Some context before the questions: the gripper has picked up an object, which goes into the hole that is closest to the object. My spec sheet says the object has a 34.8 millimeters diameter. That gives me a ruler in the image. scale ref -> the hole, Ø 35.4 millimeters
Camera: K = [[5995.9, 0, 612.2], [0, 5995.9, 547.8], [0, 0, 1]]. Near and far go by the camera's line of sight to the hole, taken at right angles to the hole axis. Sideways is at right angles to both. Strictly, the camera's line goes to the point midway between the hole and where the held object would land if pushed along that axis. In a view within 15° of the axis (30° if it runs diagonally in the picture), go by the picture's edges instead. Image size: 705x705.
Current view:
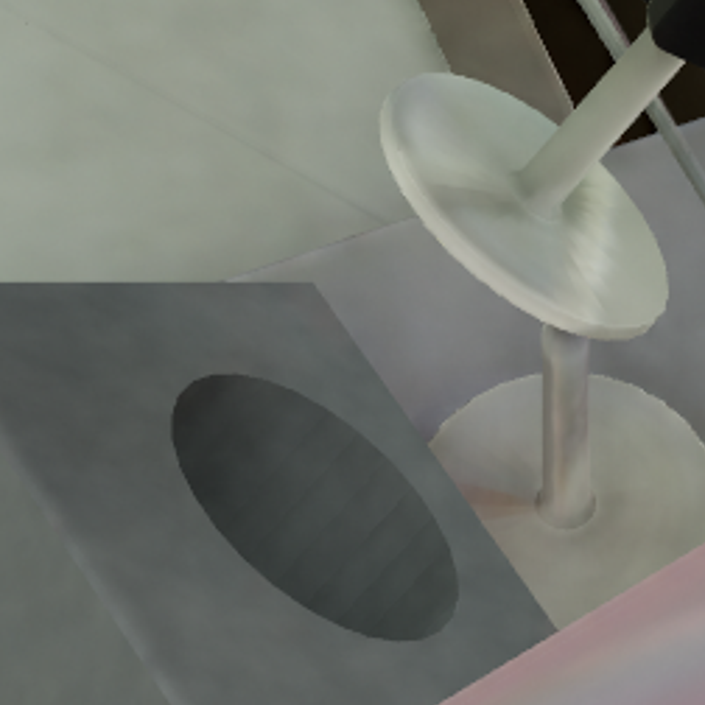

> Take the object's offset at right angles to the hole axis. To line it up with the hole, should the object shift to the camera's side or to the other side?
the camera's side

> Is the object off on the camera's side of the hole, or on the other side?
the other side

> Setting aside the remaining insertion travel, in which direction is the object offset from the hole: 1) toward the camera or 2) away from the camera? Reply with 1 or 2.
2
